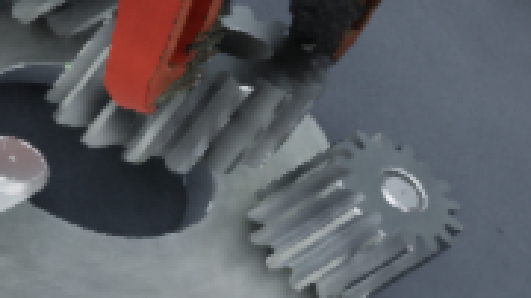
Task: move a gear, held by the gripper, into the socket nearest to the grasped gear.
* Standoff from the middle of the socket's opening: 13 mm
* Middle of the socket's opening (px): (105, 149)
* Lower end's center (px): (169, 122)
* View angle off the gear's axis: 60°
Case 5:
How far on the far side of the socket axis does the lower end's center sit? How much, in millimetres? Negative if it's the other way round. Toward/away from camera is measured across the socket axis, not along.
+1
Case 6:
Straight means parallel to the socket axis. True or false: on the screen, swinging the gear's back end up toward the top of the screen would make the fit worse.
True
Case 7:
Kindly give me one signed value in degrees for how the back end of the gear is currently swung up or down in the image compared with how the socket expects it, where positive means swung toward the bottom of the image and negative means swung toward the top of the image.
-20°
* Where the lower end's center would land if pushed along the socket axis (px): (115, 154)
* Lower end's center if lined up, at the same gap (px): (160, 117)
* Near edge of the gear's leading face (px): (110, 157)
